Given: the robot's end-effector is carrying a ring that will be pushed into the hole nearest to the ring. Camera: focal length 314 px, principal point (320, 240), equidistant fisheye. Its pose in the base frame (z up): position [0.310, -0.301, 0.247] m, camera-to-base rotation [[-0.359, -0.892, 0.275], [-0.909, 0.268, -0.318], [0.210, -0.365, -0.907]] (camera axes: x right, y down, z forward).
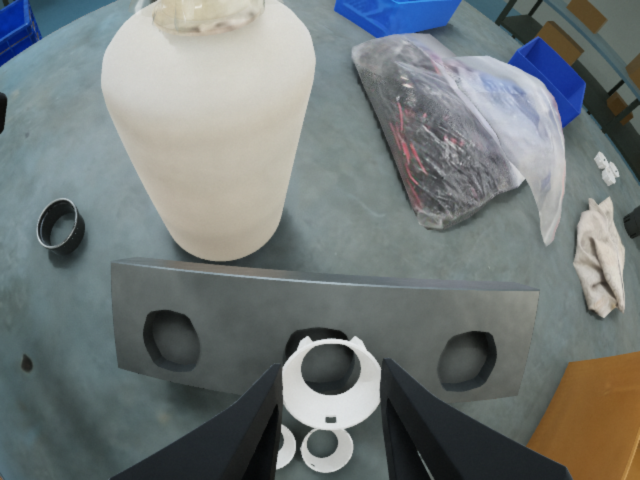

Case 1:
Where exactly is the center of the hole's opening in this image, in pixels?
(318, 361)
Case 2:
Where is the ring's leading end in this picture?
(330, 369)
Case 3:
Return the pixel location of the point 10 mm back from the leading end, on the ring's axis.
(331, 380)
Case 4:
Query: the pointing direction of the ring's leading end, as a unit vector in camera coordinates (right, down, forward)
[0.02, -0.01, 1.00]
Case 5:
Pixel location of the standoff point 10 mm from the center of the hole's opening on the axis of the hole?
(317, 369)
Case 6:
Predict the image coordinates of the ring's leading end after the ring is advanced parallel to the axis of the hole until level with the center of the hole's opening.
(330, 350)
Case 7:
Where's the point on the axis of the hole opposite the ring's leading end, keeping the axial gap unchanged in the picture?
(317, 381)
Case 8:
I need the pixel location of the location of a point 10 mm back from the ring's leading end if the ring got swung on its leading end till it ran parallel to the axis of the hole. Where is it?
(331, 380)
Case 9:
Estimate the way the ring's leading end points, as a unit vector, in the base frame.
[0.28, -0.34, -0.90]
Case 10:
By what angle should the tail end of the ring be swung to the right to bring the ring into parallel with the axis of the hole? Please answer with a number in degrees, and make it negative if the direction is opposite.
0
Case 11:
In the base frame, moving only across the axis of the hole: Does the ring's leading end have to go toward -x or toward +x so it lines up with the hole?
-x
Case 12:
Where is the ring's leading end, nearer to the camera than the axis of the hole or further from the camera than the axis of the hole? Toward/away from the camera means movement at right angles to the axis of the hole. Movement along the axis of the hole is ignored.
Nearer
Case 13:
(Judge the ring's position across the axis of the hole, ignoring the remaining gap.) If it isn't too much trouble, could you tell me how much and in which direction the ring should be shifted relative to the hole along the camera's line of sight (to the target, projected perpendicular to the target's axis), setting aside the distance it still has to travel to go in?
6 mm away from the camera
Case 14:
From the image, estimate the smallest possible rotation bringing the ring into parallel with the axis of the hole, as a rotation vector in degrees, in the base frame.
[-1, -1, 0]
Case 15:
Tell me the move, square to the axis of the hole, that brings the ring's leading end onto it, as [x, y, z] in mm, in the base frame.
[-2.8, 6.7, -3.6]
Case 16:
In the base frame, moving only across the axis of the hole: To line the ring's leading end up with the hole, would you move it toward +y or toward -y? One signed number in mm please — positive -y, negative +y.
-7
